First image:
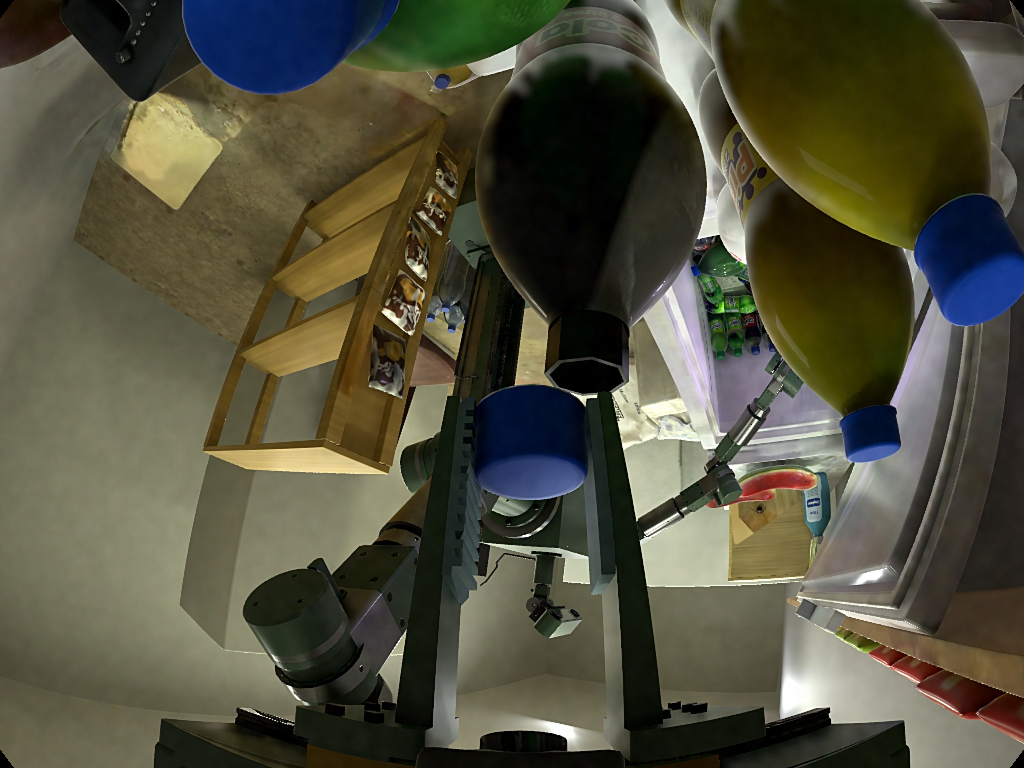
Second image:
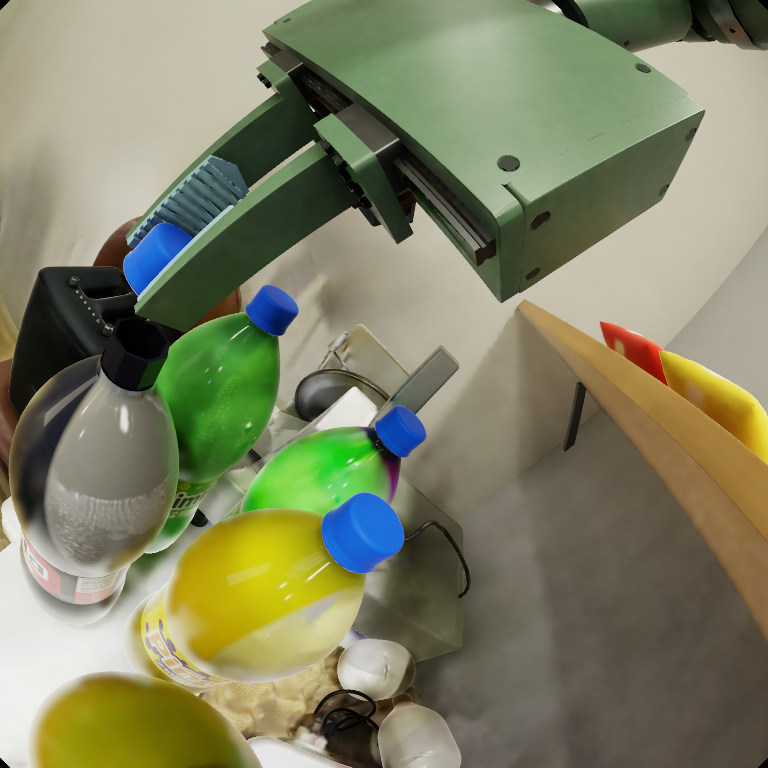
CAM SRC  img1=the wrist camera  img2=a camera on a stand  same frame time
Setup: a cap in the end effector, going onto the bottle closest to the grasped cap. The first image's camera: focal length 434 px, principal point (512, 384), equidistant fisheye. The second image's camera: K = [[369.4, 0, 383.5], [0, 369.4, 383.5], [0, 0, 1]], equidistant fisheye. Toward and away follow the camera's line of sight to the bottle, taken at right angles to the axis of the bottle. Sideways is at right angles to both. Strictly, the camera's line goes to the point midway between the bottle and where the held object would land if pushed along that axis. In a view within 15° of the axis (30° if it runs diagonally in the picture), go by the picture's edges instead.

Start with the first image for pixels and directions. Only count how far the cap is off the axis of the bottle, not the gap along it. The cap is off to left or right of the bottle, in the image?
Left
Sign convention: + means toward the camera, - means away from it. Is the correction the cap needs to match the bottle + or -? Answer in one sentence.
The correction is -.
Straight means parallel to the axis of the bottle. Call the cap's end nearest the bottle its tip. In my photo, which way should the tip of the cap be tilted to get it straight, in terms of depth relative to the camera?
Toward the camera
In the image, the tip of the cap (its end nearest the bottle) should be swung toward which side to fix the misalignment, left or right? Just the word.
right
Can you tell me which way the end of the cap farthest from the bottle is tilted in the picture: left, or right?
Right
